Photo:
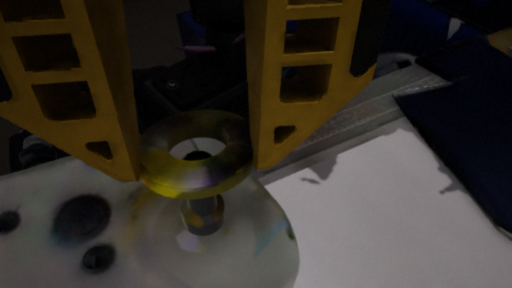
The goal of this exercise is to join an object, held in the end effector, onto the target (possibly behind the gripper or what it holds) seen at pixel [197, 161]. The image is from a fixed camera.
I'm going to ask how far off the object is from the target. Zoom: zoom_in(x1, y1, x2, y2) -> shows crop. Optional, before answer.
zoom_in(100, 70, 300, 270)
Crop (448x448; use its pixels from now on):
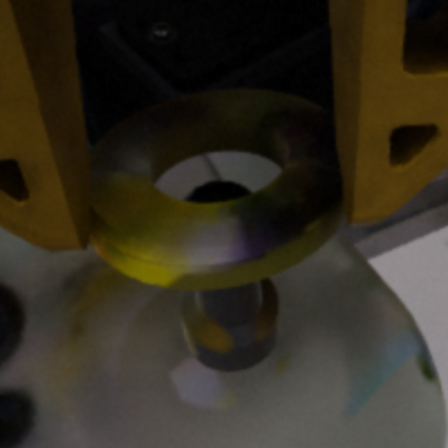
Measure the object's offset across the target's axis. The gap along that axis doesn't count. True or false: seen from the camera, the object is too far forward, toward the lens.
True
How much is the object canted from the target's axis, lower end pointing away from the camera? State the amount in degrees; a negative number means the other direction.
-11
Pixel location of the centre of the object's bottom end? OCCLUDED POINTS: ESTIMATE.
(224, 193)
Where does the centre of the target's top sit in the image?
(219, 205)
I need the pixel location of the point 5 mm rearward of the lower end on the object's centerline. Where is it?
(221, 162)
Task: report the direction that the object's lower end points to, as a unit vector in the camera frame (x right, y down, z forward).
[0.00, 0.80, 0.60]
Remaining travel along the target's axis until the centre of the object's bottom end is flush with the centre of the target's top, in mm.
8.7 mm
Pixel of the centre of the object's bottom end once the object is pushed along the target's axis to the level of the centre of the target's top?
(228, 235)
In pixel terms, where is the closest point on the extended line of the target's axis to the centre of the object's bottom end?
(214, 163)
